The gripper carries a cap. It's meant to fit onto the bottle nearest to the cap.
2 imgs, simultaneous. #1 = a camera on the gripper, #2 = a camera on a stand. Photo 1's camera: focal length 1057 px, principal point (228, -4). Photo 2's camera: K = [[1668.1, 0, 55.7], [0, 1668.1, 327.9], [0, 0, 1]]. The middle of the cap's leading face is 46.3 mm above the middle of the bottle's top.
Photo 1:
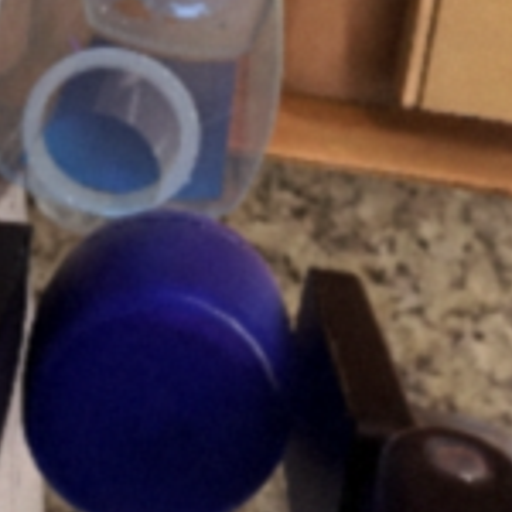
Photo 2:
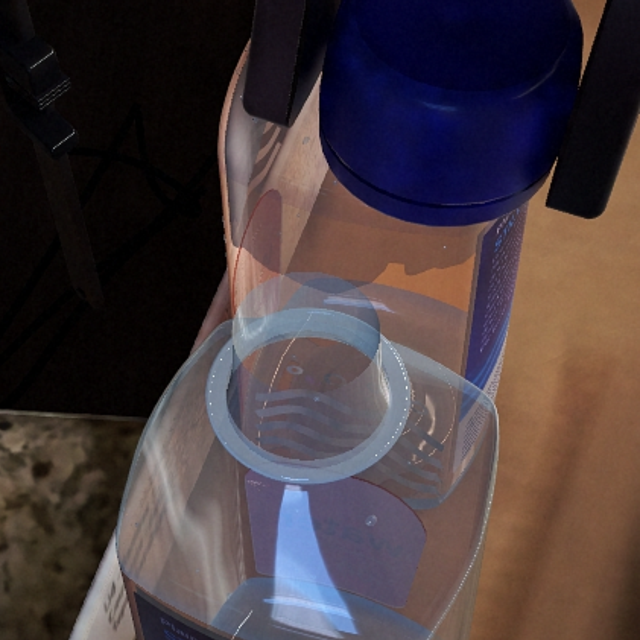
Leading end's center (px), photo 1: (163, 319)
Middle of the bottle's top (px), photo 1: (93, 175)
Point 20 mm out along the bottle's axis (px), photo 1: (70, 231)
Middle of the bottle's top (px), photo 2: (305, 330)
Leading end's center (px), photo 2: (435, 142)
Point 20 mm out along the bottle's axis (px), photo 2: (304, 254)
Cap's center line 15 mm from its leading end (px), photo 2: (452, 58)
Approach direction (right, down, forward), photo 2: [0.13, 0.55, 0.82]
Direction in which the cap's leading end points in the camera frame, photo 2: [0.04, 0.60, 0.80]
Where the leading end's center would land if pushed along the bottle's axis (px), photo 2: (418, 336)
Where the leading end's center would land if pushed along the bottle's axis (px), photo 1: (193, 167)

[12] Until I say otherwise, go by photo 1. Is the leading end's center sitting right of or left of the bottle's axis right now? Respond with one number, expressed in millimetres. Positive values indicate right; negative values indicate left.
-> +15.8

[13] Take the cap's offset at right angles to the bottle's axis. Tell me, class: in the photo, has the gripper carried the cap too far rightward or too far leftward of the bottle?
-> It has carried it too far rightward.

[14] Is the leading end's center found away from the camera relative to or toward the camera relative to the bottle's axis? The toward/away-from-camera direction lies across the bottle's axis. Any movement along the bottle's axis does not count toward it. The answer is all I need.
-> Toward

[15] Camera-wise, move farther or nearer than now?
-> Farther

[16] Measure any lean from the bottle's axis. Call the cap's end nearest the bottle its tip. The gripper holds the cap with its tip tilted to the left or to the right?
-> The tip is tilted to the left.

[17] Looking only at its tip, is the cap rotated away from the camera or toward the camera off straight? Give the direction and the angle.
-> Away from the camera, 5°

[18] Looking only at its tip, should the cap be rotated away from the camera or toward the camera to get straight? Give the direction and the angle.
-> Toward the camera, 5°
